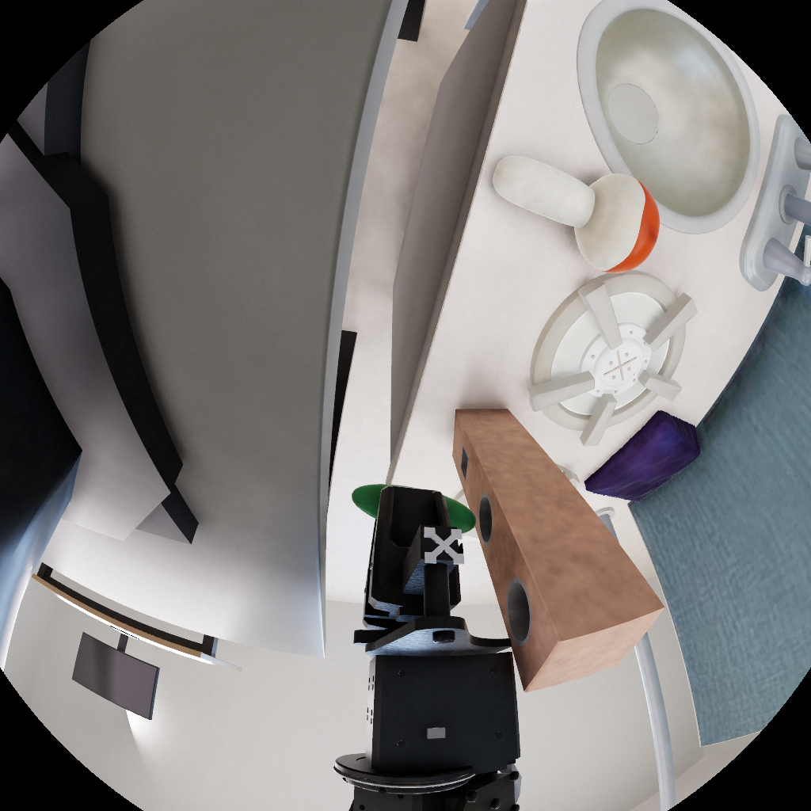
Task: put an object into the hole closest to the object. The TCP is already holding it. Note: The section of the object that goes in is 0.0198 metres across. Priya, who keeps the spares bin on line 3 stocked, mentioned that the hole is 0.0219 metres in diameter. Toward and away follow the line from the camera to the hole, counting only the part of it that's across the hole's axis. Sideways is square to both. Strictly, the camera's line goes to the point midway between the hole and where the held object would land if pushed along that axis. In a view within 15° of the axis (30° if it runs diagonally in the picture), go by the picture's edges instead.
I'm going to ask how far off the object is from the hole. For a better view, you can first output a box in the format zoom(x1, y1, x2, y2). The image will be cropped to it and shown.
zoom(300, 430, 540, 670)
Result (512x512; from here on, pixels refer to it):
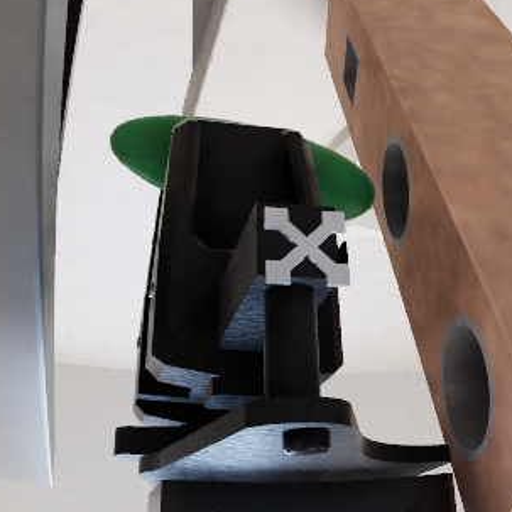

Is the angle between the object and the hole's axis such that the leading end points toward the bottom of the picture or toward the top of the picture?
Down

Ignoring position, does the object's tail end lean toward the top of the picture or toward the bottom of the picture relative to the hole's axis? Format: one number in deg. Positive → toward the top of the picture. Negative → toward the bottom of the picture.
14
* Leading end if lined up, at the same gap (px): [374, 191]
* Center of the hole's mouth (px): [394, 190]
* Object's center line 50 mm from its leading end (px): [146, 145]
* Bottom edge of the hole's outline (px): [396, 239]
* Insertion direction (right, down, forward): [1.00, 0.00, 0.03]
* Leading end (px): [375, 198]
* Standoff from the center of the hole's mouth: 4 mm
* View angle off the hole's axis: 75 deg

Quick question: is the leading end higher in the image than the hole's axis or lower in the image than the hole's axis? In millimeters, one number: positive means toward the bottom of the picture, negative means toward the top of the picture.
2

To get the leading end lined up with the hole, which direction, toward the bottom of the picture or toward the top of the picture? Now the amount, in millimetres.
Up, 2 mm
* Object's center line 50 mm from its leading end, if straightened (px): [139, 204]
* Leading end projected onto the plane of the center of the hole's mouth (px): [395, 197]
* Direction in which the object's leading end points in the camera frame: [0.97, 0.25, 0.00]
